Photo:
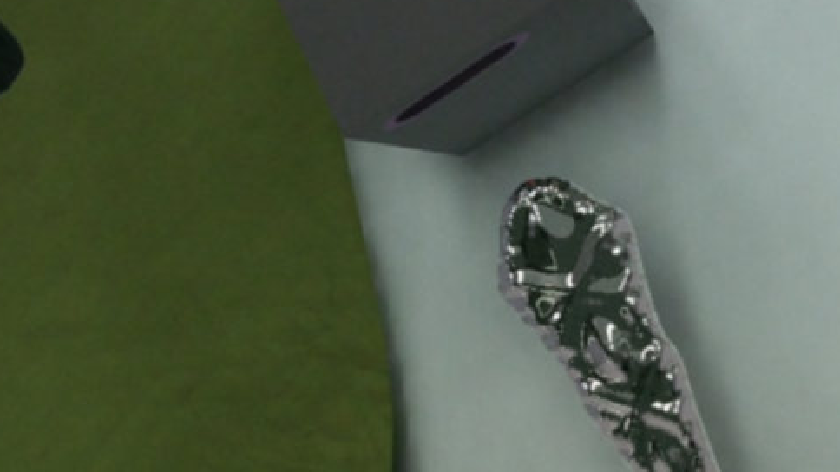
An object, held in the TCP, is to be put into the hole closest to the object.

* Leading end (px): (523, 183)
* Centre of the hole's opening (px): (454, 83)
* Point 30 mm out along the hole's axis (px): (533, 229)
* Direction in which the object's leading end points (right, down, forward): [-0.49, -0.84, 0.24]
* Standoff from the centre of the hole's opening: 22 mm
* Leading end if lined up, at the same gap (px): (511, 189)
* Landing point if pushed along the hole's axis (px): (466, 77)
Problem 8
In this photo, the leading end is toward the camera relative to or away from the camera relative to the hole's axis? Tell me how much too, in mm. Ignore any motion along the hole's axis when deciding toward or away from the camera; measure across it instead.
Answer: 0 mm
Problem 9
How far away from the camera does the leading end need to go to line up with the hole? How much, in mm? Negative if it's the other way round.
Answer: 0
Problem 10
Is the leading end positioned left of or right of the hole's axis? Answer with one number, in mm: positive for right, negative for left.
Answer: 2
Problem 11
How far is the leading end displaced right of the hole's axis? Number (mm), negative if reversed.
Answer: 2
